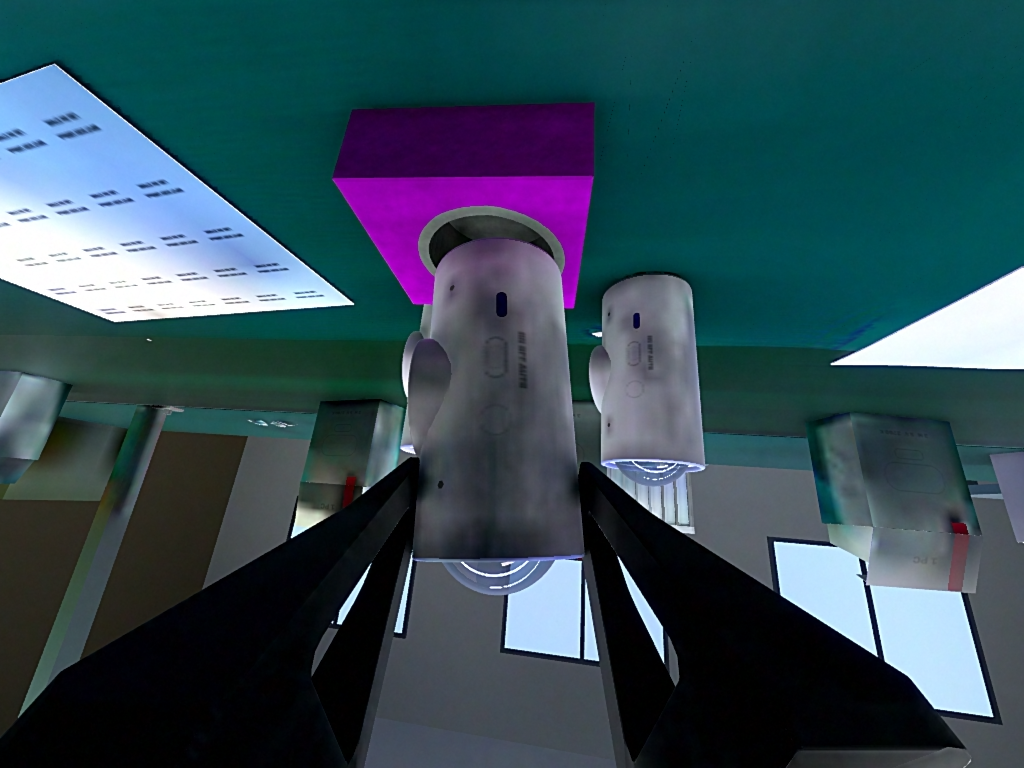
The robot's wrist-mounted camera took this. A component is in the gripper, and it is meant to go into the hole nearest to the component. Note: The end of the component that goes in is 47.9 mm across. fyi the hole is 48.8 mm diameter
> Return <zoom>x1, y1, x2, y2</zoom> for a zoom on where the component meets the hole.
<zoom>250, 190, 820, 760</zoom>
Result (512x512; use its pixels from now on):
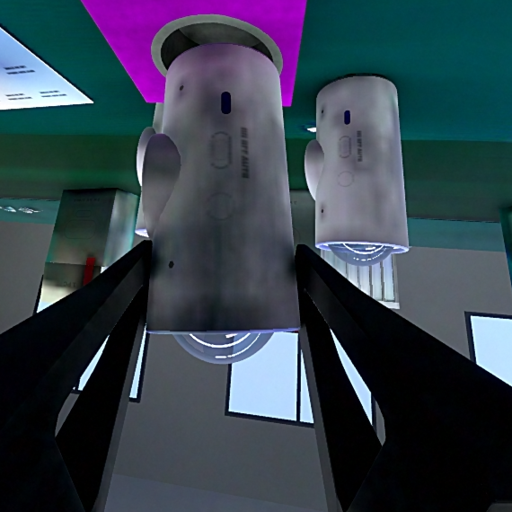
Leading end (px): (223, 82)
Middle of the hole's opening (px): (217, 64)
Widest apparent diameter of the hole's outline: 114 px
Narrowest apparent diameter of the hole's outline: 70 px
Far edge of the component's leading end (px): (219, 113)
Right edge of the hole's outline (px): (272, 71)
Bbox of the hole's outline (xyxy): [160, 22, 273, 94]
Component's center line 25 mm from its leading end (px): (223, 133)
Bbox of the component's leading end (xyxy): [166, 40, 278, 113]
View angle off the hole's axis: 54 deg
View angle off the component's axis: 52 deg
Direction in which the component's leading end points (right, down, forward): [-0.02, -0.92, 0.39]
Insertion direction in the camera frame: [0.08, -0.95, 0.31]
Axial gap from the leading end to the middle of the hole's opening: 9 mm
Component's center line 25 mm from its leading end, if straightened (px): (217, 135)
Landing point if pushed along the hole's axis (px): (225, 65)
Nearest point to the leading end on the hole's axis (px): (215, 81)
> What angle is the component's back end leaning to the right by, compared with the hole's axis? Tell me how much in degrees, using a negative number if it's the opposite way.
5
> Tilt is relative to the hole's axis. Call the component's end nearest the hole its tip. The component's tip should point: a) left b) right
b
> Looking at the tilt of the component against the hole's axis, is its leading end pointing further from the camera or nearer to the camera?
Further
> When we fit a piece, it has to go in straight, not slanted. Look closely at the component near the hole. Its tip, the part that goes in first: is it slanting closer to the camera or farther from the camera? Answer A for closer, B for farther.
B
